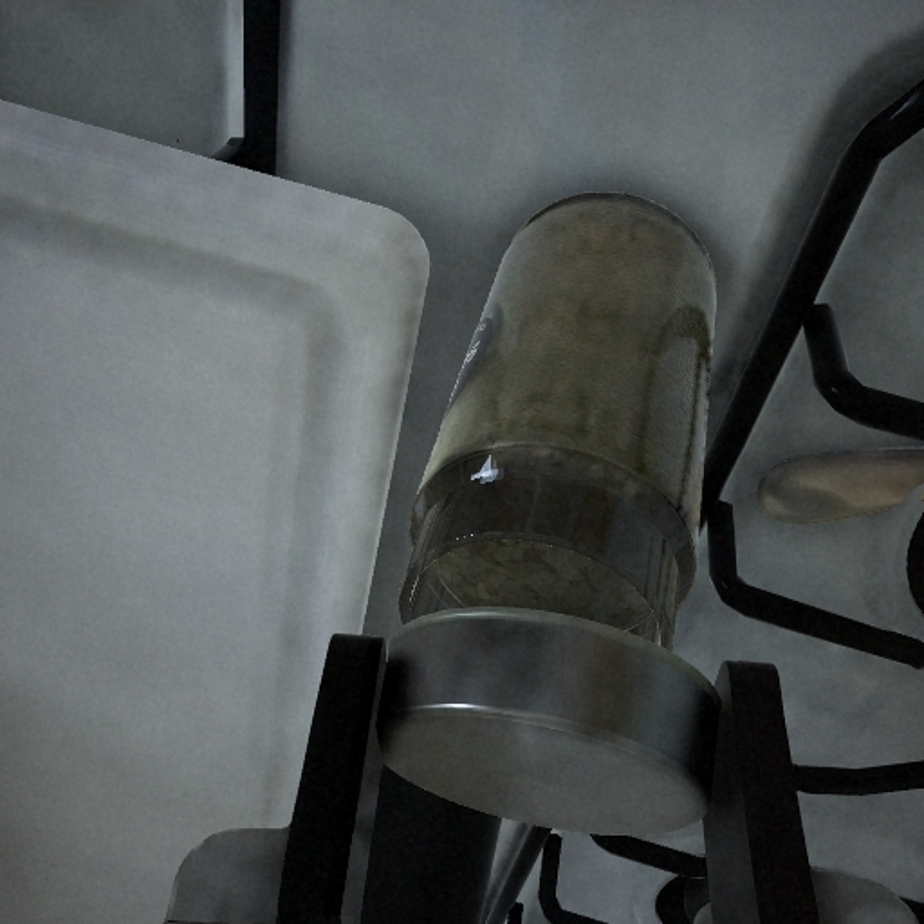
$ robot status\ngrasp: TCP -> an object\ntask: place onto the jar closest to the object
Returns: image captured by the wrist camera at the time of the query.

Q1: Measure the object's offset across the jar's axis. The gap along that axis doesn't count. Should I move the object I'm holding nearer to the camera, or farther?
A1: I should move it nearer.
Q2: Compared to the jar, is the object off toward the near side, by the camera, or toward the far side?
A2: Toward the far side, 2.8 mm.
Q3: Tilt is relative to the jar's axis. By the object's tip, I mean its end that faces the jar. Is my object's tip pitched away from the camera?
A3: No.
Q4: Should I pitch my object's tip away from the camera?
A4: Yes.
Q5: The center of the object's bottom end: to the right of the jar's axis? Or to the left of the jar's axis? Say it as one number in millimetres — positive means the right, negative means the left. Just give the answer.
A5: 4.1
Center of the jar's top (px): (531, 631)
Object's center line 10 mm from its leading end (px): (538, 753)
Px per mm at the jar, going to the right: 7.2
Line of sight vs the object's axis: 68°
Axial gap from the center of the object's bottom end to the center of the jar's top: 5.6 mm
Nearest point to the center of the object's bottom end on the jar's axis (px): (524, 663)
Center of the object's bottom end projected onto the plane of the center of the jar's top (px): (557, 650)
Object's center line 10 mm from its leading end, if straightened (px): (539, 745)
